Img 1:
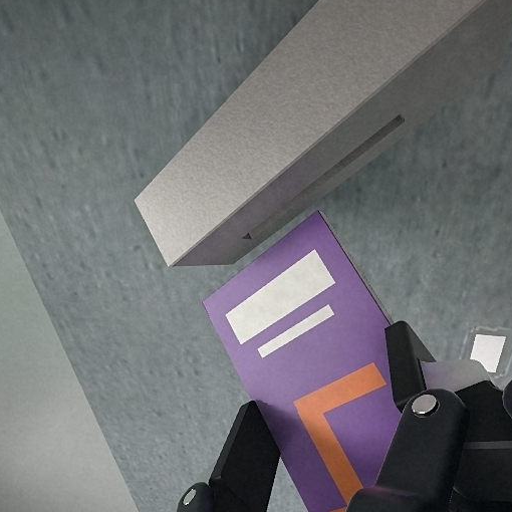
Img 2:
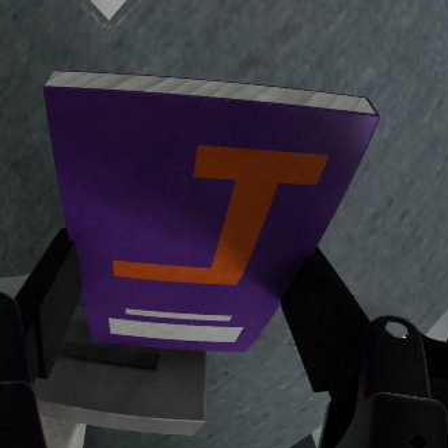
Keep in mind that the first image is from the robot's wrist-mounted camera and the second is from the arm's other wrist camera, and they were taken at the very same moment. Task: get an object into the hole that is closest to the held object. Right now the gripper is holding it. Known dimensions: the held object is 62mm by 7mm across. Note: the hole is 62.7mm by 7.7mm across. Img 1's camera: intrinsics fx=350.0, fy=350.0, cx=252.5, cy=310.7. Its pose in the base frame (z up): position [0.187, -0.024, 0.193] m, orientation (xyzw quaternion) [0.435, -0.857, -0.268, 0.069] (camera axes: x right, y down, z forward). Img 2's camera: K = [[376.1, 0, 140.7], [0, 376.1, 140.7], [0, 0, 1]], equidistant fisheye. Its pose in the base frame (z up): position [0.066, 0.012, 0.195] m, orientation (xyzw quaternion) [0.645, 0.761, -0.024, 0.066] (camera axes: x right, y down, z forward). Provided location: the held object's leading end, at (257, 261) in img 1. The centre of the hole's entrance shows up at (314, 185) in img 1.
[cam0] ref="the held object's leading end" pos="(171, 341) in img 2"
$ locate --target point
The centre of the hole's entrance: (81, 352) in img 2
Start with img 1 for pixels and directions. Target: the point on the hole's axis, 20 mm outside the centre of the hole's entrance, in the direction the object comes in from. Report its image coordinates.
(344, 236)

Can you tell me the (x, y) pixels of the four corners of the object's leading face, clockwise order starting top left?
(201, 302), (317, 209), (324, 212), (211, 301)

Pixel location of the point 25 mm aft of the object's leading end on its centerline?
(288, 315)

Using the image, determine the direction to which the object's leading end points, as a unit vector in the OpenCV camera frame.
[-0.47, -0.86, 0.21]

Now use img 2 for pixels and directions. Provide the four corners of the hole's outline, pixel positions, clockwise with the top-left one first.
(11, 329), (159, 354), (158, 370), (6, 344)

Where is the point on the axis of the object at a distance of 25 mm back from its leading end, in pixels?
(177, 315)

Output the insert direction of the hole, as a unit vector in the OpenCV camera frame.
[-0.07, 0.82, 0.56]

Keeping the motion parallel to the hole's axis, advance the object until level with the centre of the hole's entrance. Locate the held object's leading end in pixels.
(168, 348)

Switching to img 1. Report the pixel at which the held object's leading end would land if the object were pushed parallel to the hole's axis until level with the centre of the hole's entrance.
(248, 244)

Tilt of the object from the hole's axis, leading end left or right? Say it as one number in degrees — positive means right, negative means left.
-1

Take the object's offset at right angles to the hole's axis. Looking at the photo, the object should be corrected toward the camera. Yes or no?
Yes

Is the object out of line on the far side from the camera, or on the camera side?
On the far side from the camera, 17 mm.

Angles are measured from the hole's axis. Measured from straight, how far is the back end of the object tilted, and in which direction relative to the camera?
5°, toward the camera

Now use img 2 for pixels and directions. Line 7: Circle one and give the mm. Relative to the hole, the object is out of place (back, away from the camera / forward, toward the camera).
Back, away from the camera, 5 mm

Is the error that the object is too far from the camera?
Yes

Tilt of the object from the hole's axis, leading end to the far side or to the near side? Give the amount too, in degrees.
4 degrees to the far side
